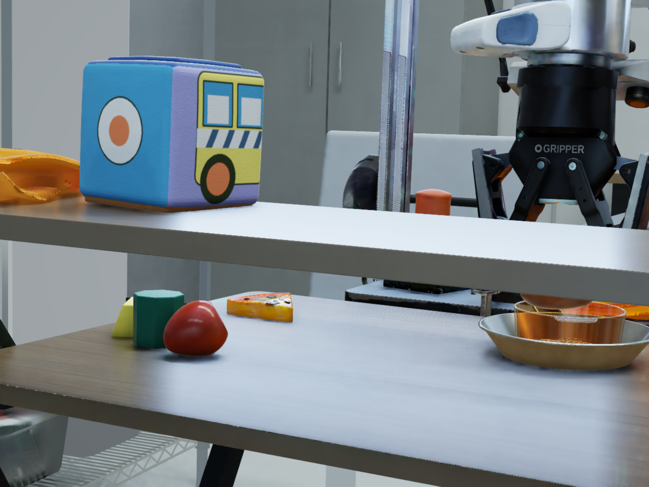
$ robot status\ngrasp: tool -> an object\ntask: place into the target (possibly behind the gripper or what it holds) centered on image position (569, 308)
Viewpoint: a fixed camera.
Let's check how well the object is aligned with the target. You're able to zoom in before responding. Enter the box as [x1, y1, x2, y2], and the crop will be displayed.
[439, 210, 649, 420]
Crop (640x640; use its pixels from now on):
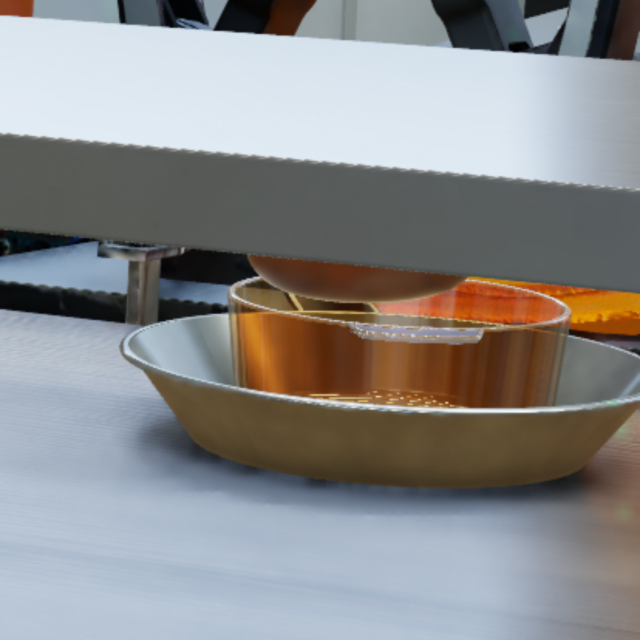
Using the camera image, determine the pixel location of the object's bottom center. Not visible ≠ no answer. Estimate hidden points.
(359, 282)
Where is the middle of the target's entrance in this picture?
(398, 299)
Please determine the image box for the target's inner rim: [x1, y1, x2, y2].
[235, 272, 564, 327]
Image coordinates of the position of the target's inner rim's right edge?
(565, 308)
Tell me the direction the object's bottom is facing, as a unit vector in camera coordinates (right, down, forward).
[0.02, 0.97, 0.23]
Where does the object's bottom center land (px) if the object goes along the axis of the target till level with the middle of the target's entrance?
(358, 301)
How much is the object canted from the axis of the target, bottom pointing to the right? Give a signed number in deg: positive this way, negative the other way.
1
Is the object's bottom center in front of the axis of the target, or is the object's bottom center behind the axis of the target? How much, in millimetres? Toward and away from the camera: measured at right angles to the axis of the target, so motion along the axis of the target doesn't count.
Hard to tell from this view: probably between 16.0 mm in front and 6.0 mm in front. A closer look or another angle would help.
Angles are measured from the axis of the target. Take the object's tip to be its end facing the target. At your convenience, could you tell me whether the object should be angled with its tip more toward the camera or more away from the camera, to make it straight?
Toward
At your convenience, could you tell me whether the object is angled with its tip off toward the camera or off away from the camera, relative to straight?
Away
